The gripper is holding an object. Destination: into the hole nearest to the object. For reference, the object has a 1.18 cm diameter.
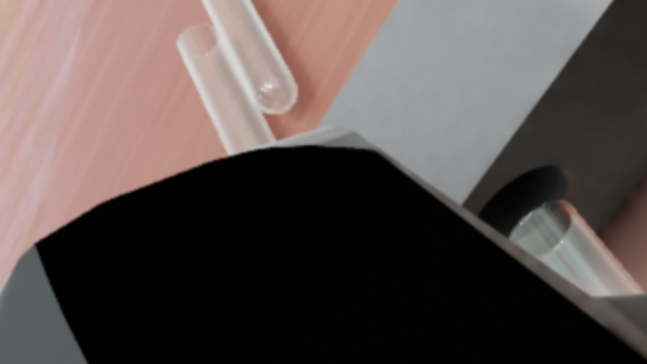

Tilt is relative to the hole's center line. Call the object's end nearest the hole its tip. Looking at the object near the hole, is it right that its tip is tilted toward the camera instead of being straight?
No

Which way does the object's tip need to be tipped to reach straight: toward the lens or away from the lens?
Toward the lens, by 8.6°.

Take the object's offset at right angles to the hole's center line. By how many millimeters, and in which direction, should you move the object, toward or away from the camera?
5 mm toward the camera

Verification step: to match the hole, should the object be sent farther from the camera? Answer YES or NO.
NO
